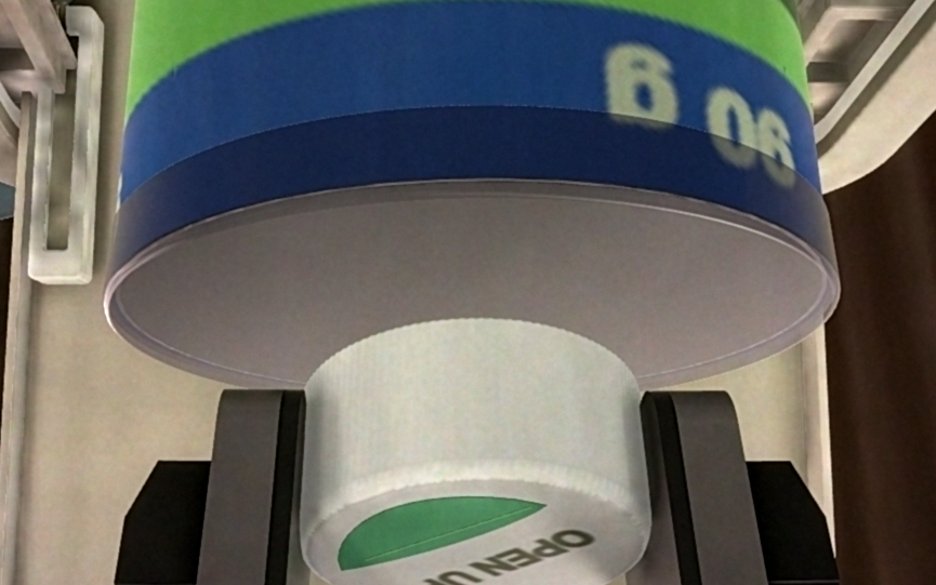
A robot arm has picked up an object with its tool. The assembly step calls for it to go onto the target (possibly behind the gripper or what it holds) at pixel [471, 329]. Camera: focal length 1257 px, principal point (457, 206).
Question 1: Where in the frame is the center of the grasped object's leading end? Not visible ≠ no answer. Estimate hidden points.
(470, 407)
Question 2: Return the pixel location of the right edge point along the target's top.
(830, 323)
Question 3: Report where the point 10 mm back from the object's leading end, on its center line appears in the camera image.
(473, 509)
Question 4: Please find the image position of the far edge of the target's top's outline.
(472, 408)
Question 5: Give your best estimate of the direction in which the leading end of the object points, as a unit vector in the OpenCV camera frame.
[-0.02, -0.79, 0.61]
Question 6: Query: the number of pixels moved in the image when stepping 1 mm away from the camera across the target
3.0
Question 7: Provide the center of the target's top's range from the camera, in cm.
11.9 cm
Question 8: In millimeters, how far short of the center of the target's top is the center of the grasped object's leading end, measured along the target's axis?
7 mm
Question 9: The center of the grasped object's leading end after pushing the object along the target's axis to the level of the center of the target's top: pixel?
(469, 329)
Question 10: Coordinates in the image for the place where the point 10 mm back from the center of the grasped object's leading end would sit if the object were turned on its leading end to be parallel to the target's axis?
(472, 518)
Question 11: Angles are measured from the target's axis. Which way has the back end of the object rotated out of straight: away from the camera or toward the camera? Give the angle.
Toward the camera, 16°
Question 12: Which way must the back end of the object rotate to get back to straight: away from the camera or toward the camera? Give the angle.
Away from the camera, 16°
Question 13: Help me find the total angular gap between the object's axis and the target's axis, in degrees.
16°
